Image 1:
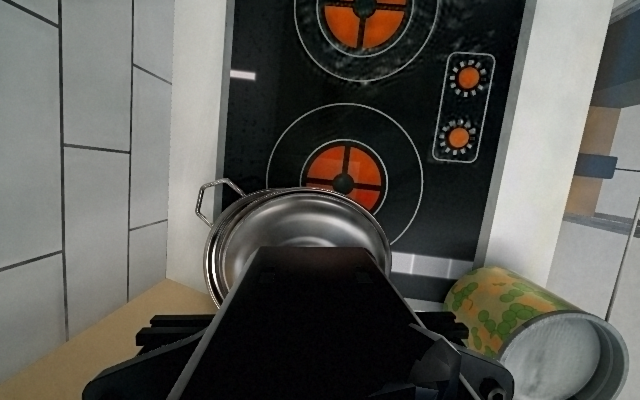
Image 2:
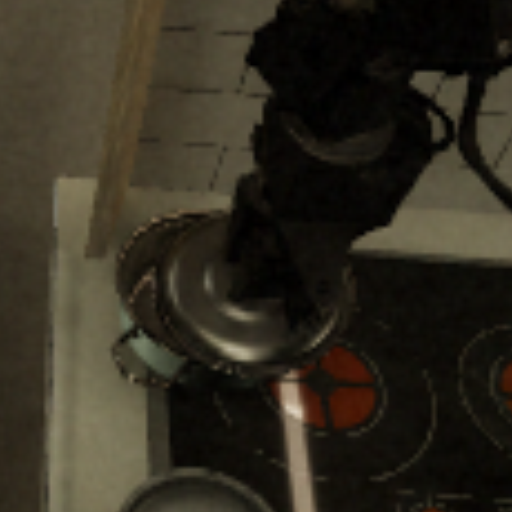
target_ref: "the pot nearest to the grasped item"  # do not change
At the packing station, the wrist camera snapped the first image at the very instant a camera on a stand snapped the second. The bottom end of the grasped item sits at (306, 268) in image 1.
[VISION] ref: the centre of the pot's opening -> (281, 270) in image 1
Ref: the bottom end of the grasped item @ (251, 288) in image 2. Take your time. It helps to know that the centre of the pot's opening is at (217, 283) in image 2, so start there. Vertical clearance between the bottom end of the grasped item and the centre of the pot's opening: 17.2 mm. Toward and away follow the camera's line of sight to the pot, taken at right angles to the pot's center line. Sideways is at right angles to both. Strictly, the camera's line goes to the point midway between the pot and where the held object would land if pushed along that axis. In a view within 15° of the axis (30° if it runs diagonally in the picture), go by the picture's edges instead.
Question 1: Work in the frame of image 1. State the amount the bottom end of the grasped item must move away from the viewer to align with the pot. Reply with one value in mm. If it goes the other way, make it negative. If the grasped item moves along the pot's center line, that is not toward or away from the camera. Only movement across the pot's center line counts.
15
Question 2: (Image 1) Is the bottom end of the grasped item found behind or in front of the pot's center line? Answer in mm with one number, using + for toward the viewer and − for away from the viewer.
15
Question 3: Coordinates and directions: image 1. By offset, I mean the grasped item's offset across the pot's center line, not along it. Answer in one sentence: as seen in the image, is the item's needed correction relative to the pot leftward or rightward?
Its needed correction is leftward.
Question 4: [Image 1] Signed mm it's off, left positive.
-12 mm
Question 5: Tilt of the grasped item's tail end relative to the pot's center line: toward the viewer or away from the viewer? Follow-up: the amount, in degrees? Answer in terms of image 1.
Away, 9 deg
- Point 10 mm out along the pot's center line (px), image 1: (277, 277)
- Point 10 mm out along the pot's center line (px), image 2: (222, 269)
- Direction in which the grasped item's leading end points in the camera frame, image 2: [0.16, 0.56, 0.81]
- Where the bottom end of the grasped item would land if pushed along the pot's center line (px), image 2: (242, 311)
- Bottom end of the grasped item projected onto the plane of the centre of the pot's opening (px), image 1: (310, 257)
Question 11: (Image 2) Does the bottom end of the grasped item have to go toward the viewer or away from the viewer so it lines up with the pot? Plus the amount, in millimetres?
Away, 12 mm
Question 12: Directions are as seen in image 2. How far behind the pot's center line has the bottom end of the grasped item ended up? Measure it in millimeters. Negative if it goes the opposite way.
-12
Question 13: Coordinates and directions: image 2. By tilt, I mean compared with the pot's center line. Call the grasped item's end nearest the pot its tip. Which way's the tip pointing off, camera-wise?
Away from the camera.
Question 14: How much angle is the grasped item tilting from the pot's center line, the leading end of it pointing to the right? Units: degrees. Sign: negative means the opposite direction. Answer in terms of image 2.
8
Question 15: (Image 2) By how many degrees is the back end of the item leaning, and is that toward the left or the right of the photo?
8°, toward the left.
